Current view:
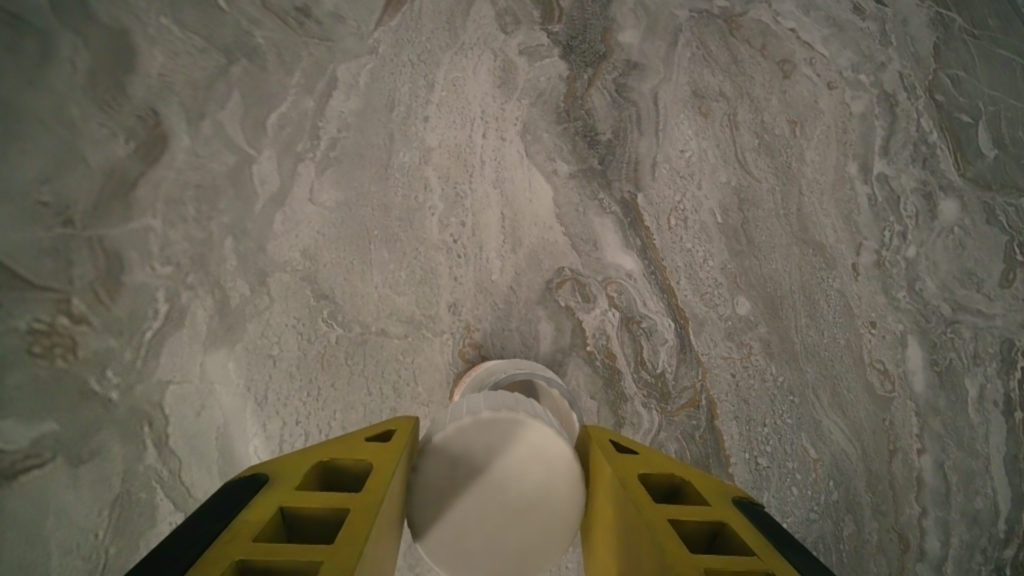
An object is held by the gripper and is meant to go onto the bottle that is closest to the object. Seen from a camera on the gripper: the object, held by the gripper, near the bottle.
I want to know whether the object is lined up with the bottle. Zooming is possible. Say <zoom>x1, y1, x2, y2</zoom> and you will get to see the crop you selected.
<zoom>330, 226, 680, 576</zoom>
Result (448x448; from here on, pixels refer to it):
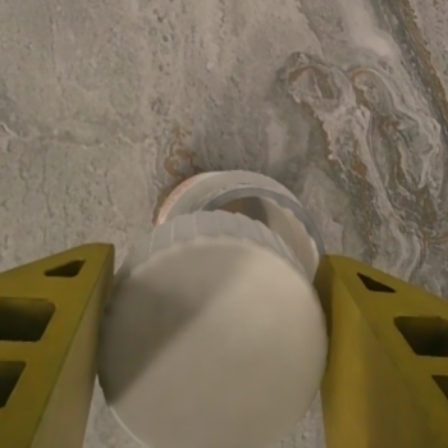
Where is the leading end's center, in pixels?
[210, 311]
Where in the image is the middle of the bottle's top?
[253, 266]
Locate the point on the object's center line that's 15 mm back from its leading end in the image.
[214, 350]
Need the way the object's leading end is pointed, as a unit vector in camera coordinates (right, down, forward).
[-0.09, -0.01, 1.00]
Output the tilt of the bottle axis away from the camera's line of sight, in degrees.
14°
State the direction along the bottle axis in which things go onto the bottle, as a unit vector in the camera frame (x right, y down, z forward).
[-0.15, 0.18, 0.97]
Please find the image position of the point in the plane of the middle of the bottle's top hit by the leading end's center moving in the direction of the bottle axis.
[205, 299]
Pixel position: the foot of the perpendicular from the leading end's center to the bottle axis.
[262, 275]
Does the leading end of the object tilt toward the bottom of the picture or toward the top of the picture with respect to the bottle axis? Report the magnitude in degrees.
up, 11°
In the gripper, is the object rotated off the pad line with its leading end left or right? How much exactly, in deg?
0°
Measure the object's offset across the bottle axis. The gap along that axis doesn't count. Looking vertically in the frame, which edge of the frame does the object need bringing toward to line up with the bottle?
The top edge
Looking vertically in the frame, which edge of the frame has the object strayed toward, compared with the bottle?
The bottom edge
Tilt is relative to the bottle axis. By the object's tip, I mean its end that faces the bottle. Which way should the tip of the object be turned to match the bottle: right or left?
Left
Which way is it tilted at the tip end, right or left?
right
